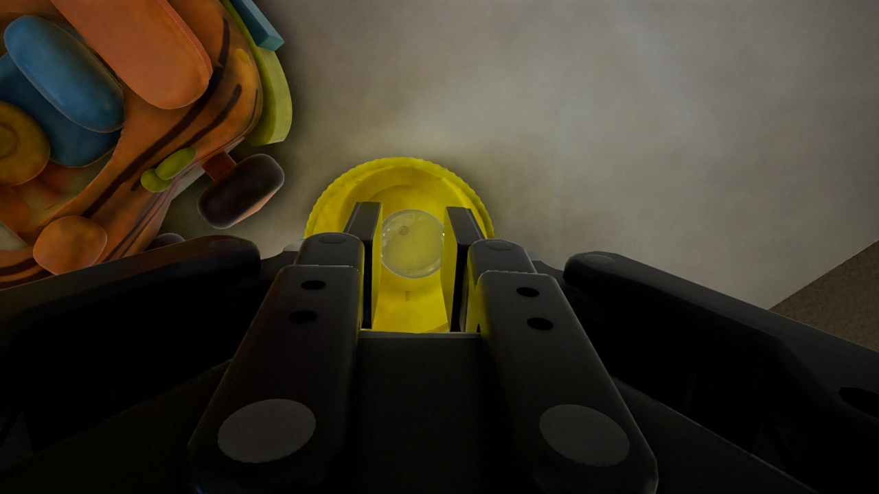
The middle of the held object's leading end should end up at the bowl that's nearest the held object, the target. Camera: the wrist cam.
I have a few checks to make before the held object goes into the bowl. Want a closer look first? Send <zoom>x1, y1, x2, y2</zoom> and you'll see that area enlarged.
<zoom>200, 40, 610, 450</zoom>
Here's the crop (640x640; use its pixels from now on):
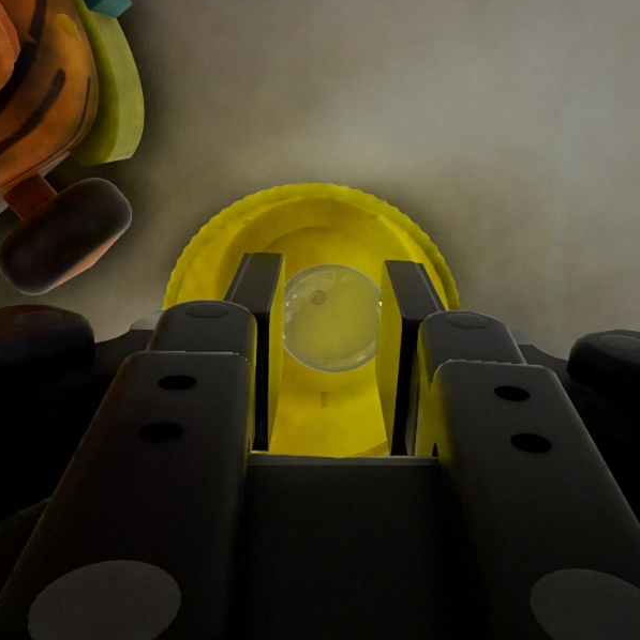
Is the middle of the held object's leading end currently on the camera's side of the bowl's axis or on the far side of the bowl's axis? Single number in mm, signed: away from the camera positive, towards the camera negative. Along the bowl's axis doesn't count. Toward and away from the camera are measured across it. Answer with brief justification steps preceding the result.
Leading end at (332, 314), bowl at (313, 336)
Gap along the axis ≈ 4.4 mm
Pushed straight in, it lands at (332, 308)
Its miss has a component of 29.2 px towards the camera
Scale that way ≈ 4.96 px/mm
Offset = 29.2 / 4.96 = 5.9 mm
=> -5.9
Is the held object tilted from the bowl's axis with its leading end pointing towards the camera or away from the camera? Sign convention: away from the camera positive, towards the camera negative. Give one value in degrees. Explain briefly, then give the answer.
If it were straight, the held object would be seen about 15° from end-on
It's seen about 24° from end-on
Its tail end leans 24 - 15 = 9° away from the camera, so its leading end points towards the camera
=> -9
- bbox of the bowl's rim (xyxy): [173, 196, 450, 462]
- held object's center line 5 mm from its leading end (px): (332, 325)
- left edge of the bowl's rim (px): (172, 323)
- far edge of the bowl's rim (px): (302, 462)
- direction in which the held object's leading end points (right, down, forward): [-0.05, -0.42, 0.91]
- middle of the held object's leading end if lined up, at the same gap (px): (312, 342)
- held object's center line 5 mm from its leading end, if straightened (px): (332, 321)
